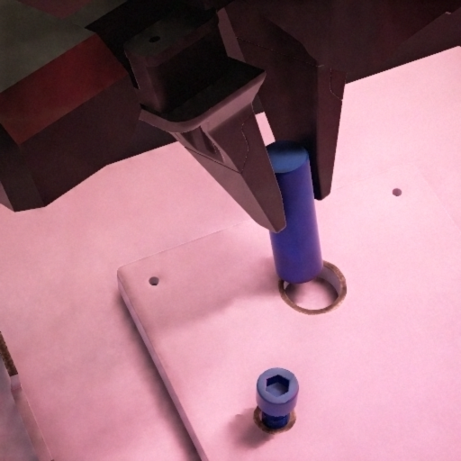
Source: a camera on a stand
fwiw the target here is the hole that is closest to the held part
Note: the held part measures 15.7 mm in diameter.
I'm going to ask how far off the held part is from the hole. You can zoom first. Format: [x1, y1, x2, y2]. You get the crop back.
[180, 130, 390, 340]
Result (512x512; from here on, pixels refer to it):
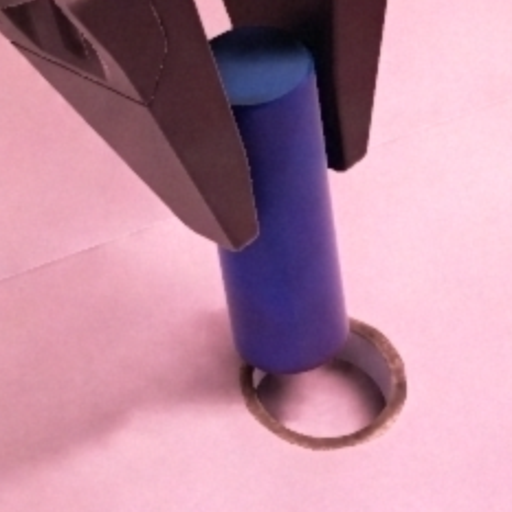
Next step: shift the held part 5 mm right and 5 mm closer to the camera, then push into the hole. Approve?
Not yet. Swing the held part's upper end 10.0° right and 8.3° closer to the camera, pivoting on its leading end. Then make that move, and slide it straight in.
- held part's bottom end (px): (290, 334)
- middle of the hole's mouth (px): (322, 379)
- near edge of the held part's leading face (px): (284, 377)
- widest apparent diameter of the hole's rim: 139 px
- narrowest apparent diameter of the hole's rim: 114 px
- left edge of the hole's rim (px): (253, 372)
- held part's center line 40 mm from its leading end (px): (257, 118)
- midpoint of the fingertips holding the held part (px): (279, 189)
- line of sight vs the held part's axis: 43.4°
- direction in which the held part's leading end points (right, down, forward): [0.14, 0.70, 0.70]
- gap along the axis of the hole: 3 mm
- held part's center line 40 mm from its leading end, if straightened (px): (309, 155)
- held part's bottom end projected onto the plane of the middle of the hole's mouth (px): (289, 347)
